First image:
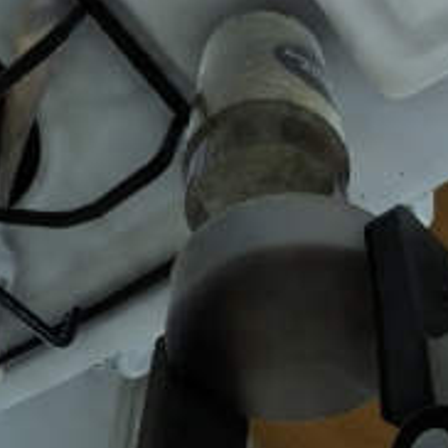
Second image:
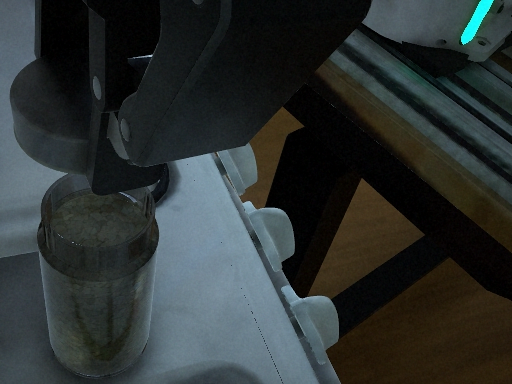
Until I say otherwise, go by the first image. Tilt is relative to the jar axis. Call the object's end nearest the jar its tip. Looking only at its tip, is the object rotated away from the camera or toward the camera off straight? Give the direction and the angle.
Away from the camera, 2°
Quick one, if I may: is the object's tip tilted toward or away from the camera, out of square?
Away
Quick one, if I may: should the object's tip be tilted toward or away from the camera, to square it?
Toward
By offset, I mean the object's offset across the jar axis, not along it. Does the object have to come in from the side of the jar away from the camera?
No
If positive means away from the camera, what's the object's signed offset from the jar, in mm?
-4.0 mm
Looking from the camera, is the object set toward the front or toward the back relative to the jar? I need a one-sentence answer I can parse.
It is set toward the front.
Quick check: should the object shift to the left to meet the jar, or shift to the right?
It should shift to the left.
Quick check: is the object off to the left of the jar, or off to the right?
It's off to the right.
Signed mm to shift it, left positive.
4.5 mm
